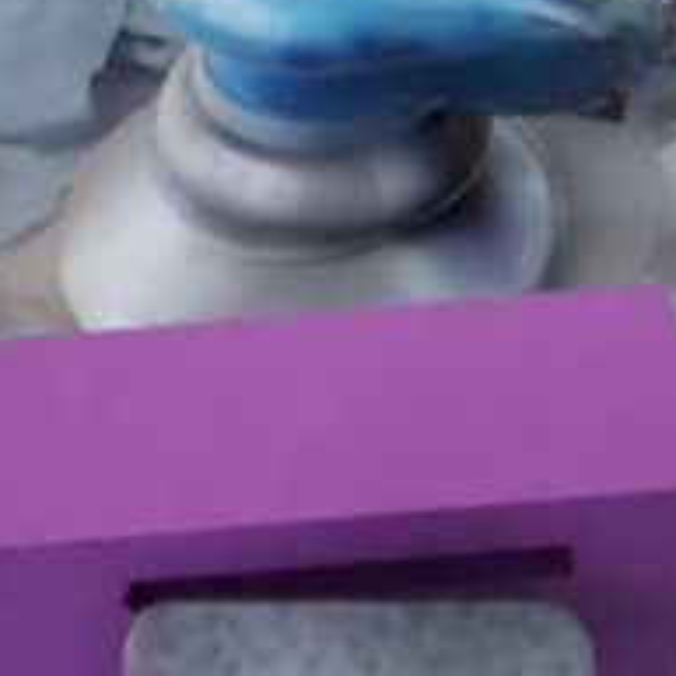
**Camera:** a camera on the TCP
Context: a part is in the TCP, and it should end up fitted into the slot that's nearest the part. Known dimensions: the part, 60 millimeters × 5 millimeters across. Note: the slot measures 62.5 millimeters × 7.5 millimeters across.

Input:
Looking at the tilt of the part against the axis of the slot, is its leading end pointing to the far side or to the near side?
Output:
Near side

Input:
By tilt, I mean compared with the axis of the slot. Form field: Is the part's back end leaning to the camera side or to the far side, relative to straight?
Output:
The back end leans 10° to the far side.

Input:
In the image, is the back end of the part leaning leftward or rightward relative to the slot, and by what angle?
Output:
Leftward, 5°

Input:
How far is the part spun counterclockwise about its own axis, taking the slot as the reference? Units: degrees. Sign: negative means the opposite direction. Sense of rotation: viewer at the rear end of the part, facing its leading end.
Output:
-1

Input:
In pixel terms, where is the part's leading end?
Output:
[355, 595]

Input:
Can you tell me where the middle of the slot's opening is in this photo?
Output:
[353, 578]

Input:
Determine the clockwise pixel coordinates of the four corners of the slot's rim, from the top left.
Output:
[116, 583], [585, 542], [581, 574], [125, 613]

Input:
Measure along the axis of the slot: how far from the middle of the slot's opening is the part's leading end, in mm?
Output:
3 mm

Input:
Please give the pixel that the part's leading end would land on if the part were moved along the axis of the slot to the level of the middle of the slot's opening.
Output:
[353, 578]

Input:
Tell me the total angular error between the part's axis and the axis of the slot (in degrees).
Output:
11°
